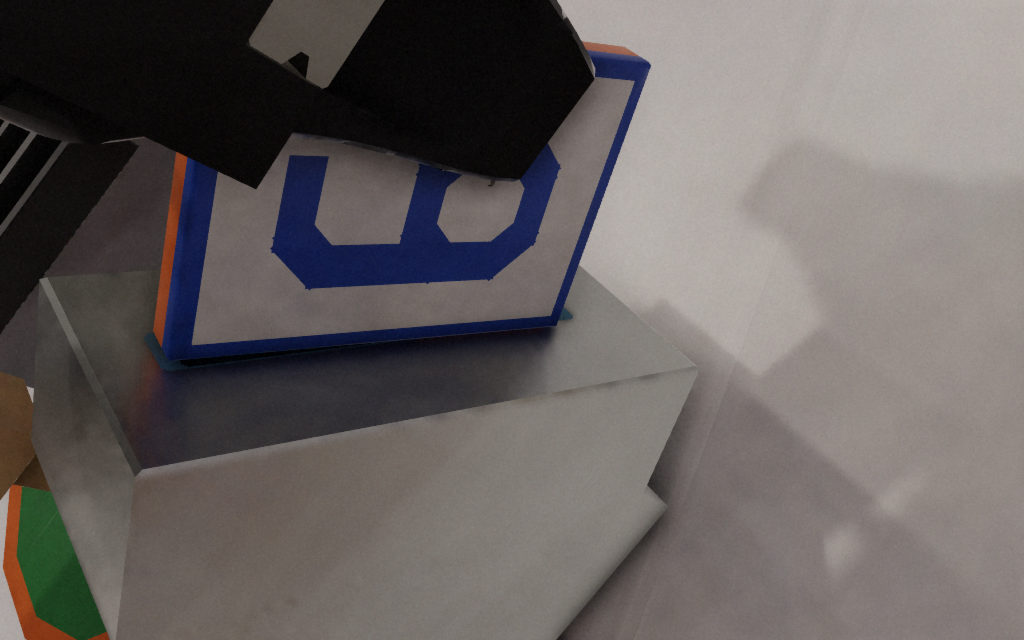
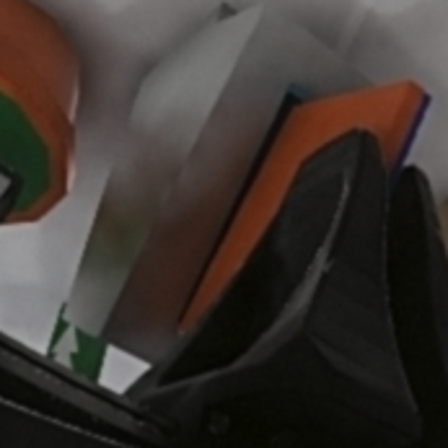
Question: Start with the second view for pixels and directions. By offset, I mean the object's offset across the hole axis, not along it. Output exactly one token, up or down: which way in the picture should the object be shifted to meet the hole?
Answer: up

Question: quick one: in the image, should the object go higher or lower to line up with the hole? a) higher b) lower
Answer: a

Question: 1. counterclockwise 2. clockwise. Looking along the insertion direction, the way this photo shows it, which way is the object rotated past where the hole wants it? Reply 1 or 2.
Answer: 2
